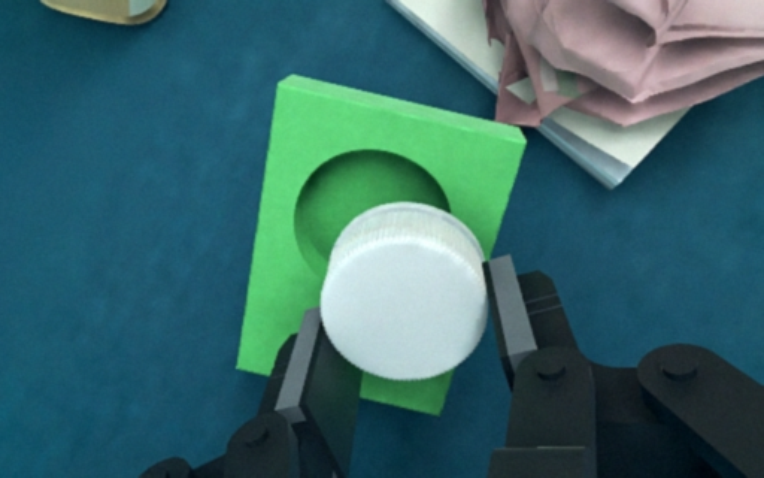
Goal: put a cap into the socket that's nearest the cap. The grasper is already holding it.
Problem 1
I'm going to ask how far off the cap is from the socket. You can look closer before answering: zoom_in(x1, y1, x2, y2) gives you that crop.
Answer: zoom_in(240, 30, 610, 400)
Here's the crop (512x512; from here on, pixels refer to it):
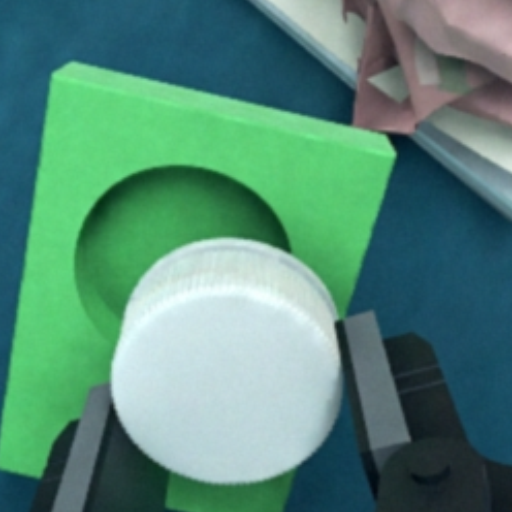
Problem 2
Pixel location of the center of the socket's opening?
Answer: (182, 273)
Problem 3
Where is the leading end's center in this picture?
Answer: (230, 338)
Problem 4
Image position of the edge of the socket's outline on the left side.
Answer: (73, 252)
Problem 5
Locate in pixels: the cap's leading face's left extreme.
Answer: (123, 318)
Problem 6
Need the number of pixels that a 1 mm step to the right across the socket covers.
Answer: 5.7
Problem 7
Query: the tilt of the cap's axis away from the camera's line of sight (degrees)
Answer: 28.0
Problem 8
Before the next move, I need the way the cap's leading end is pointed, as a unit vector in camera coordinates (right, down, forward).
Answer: [0.08, -0.42, 0.91]
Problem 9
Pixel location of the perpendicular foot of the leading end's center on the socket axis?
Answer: (179, 285)
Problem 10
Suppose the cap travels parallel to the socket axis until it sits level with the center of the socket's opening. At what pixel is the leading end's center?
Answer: (231, 325)
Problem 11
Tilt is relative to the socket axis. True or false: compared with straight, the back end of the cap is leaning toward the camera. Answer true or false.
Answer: false
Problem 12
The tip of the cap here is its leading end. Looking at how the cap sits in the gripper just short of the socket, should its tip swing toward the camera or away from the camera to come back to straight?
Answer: Its tip should swing 2.1° away from the camera.
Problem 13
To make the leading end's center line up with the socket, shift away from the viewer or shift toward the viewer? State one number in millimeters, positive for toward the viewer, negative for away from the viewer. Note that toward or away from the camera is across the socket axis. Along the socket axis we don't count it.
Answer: 8
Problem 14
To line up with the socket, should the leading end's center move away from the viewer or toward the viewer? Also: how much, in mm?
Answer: 8 mm toward
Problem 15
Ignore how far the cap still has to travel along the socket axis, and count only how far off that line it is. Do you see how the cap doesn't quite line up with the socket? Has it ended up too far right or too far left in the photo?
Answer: It's ended up too far right.
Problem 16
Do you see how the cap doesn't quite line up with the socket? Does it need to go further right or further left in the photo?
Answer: It needs to go further left.
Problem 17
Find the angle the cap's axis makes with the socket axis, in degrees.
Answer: 2.2
